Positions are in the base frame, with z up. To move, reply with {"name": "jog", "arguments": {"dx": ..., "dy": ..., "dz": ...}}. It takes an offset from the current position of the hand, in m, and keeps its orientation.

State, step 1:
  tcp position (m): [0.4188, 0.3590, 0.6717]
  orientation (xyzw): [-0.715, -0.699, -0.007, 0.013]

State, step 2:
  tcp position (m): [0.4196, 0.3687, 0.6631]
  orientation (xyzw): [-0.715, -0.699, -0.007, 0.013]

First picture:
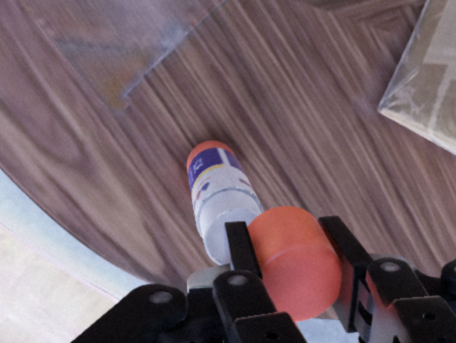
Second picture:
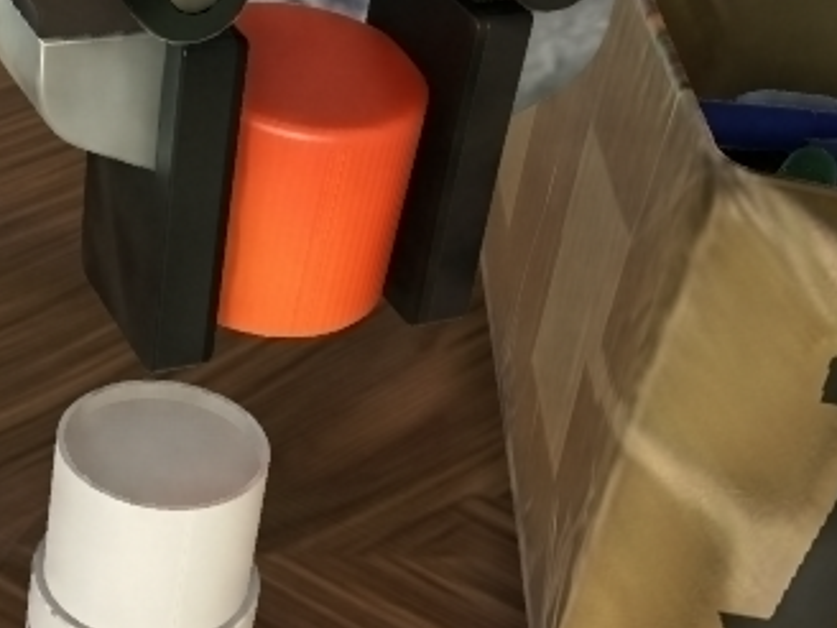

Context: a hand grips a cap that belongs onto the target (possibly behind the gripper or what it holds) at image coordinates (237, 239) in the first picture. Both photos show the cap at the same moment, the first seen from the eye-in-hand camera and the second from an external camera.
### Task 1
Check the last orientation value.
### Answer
[-0.715, -0.699, -0.007, 0.013]

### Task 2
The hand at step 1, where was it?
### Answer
[0.4188, 0.3590, 0.6717]

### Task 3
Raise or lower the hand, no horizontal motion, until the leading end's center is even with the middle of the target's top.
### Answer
{"name": "jog", "arguments": {"dx": 0.0000, "dy": 0.0000, "dz": -0.0185}}
